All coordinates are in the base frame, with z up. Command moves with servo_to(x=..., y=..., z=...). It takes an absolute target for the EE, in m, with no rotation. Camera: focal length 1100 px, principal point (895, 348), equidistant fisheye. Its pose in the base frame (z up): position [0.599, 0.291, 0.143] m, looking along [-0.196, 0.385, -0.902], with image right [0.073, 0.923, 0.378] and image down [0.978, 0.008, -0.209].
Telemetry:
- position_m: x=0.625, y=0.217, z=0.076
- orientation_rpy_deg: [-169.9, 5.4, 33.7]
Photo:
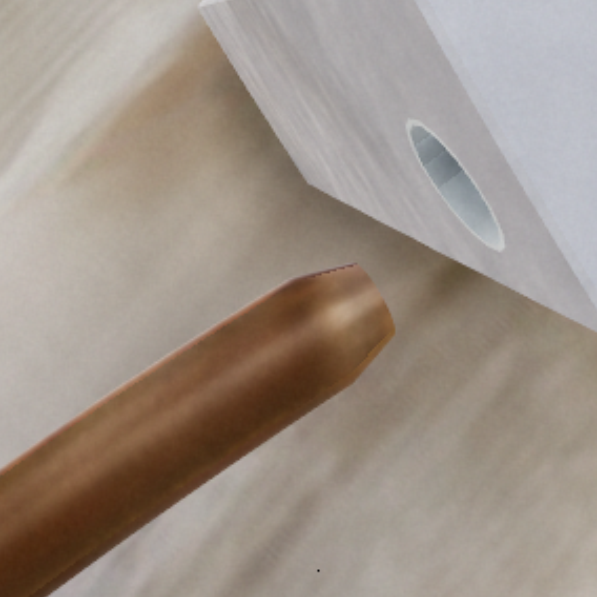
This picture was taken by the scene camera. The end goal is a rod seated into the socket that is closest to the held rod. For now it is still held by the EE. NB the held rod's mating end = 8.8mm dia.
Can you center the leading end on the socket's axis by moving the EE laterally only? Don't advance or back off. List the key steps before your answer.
Now at x=0.625, y=0.217, z=0.076
Move by x=-0.001, y=-0.001, z=0.004
x: 0.625 - 0.001 = 0.624
y: 0.217 - 0.001 = 0.216
z: 0.076 + 0.004 = 0.080
So: servo_to(x=0.624, y=0.216, z=0.080)
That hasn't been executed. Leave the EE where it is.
servo_to(x=0.625, y=0.217, z=0.076)
